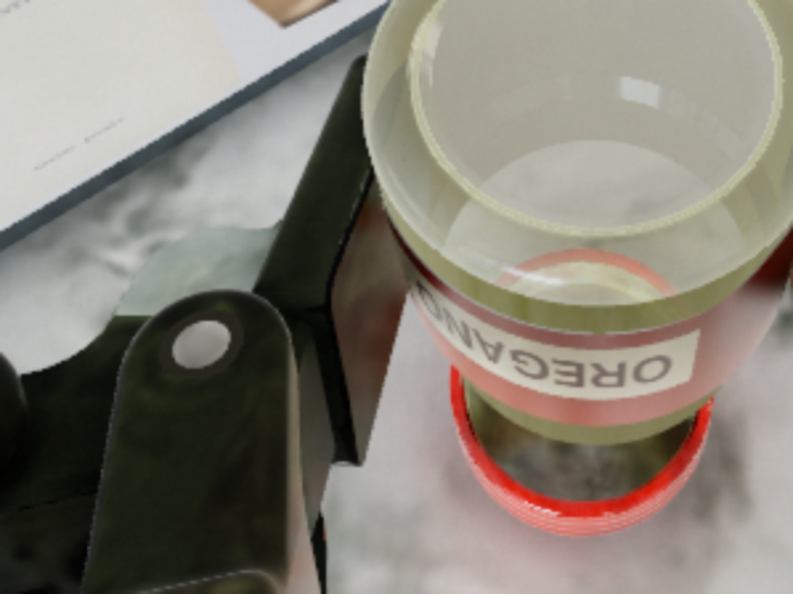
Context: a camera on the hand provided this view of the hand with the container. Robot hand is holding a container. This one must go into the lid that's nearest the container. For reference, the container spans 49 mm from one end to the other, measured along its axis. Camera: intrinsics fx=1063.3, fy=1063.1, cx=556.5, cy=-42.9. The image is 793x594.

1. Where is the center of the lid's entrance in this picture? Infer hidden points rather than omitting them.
(581, 371)

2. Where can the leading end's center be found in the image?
(594, 278)

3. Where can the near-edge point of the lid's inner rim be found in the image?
(581, 506)

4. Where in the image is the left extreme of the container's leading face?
(437, 277)

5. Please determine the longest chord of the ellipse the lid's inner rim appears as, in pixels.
251

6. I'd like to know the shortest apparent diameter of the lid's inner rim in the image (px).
242

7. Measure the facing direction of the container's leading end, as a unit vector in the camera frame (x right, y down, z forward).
[0.03, 0.64, 0.76]

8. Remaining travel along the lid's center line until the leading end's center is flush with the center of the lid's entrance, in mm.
48.4 mm

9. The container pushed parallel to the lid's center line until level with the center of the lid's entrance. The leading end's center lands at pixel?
(593, 400)

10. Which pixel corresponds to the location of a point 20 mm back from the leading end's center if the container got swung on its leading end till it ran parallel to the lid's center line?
(595, 206)

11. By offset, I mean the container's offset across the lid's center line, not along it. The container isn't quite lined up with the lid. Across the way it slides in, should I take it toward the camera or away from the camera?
away

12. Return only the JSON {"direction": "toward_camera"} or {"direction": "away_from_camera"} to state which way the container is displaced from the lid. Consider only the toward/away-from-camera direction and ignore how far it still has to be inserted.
{"direction": "toward_camera"}

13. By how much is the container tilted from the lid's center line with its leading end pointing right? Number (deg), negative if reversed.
0.3
